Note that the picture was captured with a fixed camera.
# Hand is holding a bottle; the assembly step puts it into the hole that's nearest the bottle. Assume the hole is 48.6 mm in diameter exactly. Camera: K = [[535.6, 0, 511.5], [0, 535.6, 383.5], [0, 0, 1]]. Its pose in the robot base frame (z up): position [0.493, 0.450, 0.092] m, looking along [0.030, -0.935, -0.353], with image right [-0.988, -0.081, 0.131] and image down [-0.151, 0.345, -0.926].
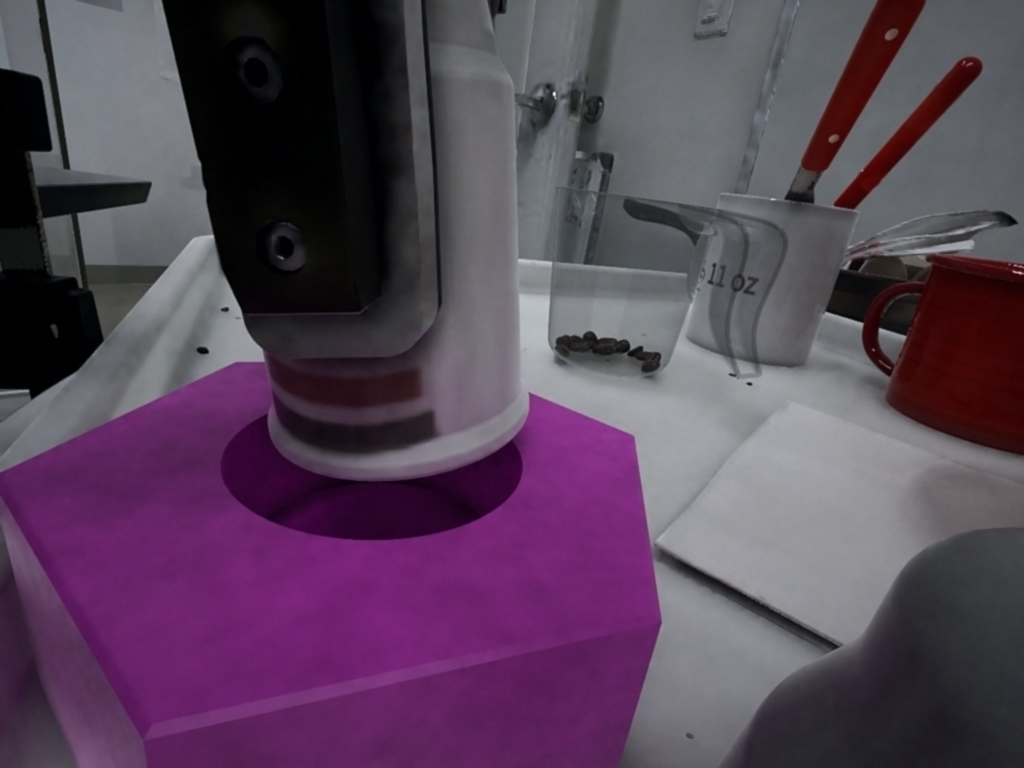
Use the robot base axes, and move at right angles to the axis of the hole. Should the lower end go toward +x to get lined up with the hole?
yes
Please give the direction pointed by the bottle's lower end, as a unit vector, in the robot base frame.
[-0.13, -0.08, -0.99]
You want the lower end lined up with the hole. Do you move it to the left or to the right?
left
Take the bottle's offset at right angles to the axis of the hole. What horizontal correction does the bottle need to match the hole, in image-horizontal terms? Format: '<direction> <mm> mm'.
left 3.5 mm
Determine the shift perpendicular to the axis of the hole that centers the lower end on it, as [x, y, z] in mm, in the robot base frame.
[2.2, 5.3, 0.0]
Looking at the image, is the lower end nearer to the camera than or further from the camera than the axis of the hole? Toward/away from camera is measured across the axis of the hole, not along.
further
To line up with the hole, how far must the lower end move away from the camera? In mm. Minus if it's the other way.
-4.5
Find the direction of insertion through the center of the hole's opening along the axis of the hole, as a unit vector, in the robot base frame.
[0.00, 0.00, -1.00]
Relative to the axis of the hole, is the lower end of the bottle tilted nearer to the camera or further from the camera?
further
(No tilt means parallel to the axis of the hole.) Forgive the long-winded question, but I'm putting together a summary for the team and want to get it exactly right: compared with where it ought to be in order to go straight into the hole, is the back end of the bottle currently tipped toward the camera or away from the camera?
Toward
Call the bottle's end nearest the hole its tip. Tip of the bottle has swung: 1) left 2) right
2
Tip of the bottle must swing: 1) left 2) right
1
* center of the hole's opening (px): [382, 449]
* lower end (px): [404, 411]
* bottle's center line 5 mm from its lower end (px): [402, 385]
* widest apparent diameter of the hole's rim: 301 px
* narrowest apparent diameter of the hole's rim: 146 px
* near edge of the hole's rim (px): [373, 540]
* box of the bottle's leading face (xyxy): [271, 363, 529, 485]
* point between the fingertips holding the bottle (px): [405, 300]
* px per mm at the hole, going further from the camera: 2.8
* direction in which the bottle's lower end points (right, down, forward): [0.01, 0.91, 0.42]
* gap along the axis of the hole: 5.3 mm
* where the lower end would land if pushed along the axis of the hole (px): [403, 437]
